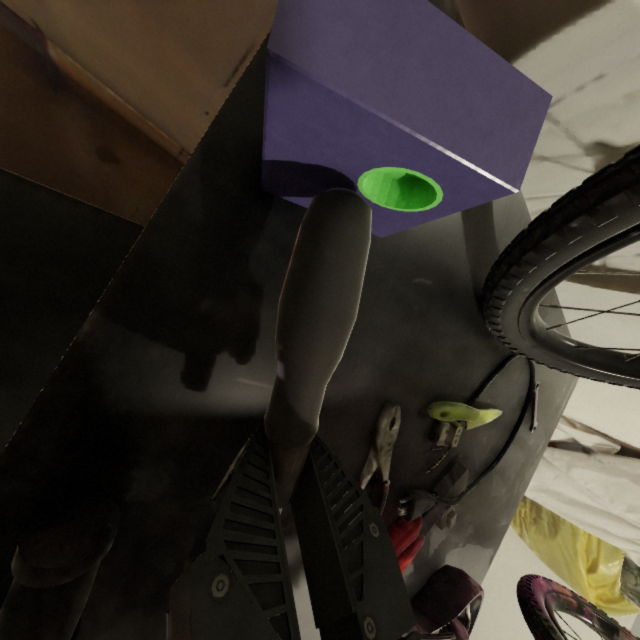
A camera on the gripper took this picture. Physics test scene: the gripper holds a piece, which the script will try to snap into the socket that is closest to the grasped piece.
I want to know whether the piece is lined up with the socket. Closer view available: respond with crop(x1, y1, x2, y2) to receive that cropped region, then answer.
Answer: crop(200, 90, 520, 410)
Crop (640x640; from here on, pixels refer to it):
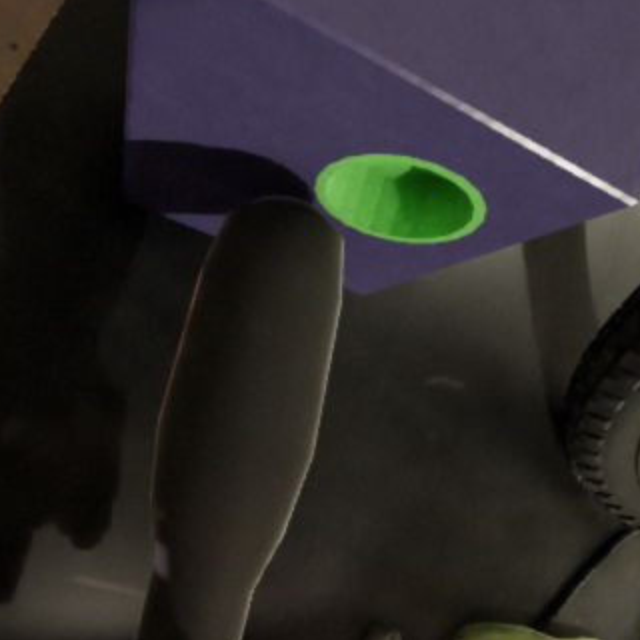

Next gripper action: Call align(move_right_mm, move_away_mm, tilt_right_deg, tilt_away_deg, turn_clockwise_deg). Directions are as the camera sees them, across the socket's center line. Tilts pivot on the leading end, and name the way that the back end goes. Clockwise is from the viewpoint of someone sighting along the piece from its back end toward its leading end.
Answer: align(19.8, -3.1, -1, 0, 0)

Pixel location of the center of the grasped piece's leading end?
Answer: x=291, y=211

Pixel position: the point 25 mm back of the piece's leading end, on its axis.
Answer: x=259, y=330

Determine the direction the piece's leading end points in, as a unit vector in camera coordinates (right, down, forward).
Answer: [0.26, -0.96, -0.09]
